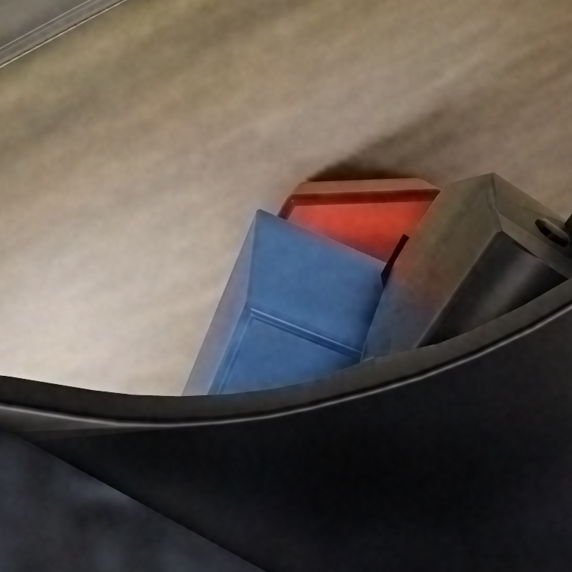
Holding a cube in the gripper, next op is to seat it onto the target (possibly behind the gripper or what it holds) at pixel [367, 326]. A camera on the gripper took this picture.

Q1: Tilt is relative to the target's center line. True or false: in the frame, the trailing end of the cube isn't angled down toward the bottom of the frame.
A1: False

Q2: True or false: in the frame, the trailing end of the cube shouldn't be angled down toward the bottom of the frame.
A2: True

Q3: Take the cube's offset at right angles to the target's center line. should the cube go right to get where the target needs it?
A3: yes

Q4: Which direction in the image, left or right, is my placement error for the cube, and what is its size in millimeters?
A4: Left, 4.6 mm

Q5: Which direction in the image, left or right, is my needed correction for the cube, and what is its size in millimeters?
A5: Right, 4.6 mm
